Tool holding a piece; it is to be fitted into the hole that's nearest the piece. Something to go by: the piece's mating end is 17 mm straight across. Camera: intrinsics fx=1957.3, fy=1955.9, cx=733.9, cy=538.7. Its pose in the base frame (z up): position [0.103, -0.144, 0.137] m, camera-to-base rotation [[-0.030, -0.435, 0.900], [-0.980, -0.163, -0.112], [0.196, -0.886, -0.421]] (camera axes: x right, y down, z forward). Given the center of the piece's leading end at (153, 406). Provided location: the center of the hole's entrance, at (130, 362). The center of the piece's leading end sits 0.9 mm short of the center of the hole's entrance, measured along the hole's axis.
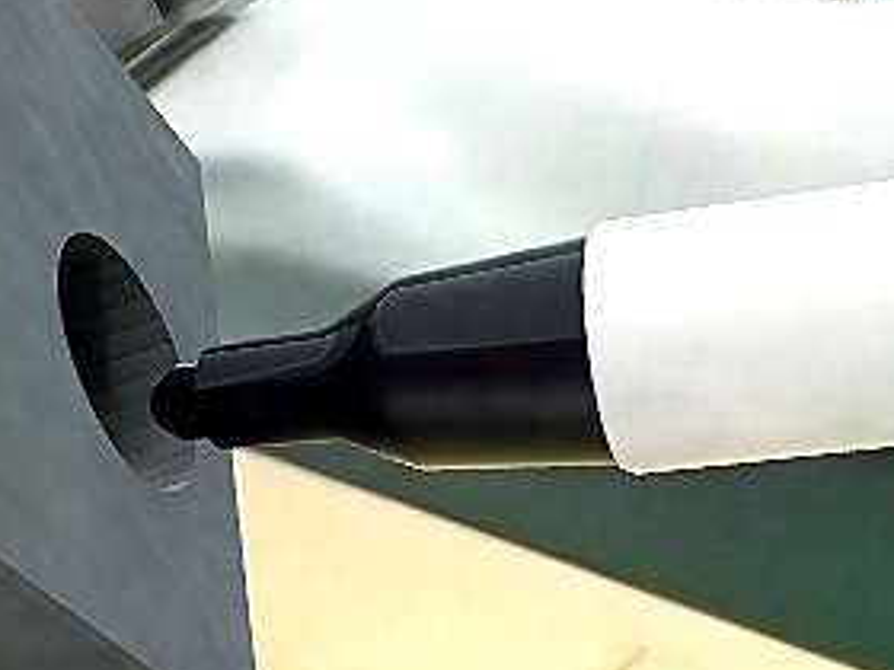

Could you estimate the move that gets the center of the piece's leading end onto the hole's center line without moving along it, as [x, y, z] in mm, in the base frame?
[2.2, 1.4, 2.5]

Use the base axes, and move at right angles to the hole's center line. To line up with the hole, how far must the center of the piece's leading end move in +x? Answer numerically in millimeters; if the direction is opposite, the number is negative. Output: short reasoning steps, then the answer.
Move down in the image ≈ -3.4 mm, along [-0.27, -0.48, -0.84]
Move away from the camera ≈ 1.4 mm, along [0.96, -0.13, -0.23]
x: -3.4 × -0.27 + 1.4 × 0.96 = 2.3 mm
Final answer: +2.3

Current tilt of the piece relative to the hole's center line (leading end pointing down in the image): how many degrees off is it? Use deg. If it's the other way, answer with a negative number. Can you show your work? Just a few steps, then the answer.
Leading end at (153, 406)
30 mm back along its center line: (575, 353)
If it were straight, that would be at (559, 272)
The difference has a component of 81.1 px down in the image
At about 14.92 px/mm, that's 81.1 / 14.92 = 5.4 mm
Its rear end leans asin(5.4 / 30) = 10° that way, so its leading end points up in the image
Final answer: -10

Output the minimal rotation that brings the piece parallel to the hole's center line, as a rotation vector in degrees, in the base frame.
[-9, 3, 5]

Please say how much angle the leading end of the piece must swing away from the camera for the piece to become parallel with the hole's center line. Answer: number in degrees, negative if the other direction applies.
-3

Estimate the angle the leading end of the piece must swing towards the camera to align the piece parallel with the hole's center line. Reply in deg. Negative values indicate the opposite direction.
+3

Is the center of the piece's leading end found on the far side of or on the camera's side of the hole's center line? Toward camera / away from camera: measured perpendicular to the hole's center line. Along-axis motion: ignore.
camera's side

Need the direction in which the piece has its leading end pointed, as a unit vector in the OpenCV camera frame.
[-0.99, 0.11, 0.13]

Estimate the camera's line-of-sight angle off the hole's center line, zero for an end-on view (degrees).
69

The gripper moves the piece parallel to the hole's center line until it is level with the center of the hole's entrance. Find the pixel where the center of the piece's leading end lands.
(140, 410)
